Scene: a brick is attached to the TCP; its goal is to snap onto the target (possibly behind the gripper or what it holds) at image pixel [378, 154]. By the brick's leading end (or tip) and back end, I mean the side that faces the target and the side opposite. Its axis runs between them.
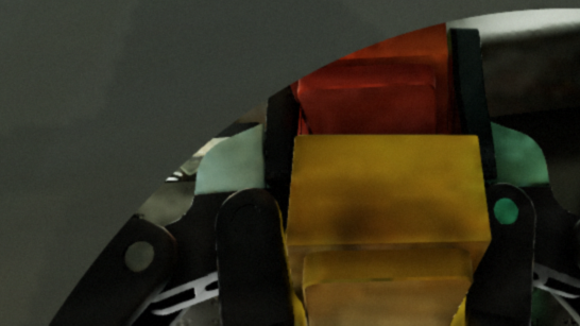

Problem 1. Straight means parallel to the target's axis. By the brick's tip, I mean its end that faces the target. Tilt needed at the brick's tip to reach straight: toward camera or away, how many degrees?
Toward, 2°
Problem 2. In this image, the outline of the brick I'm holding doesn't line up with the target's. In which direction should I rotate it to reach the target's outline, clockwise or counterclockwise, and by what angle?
Counterclockwise, 8°.
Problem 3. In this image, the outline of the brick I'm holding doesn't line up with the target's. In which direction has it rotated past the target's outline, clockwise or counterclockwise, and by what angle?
Clockwise, 8°.
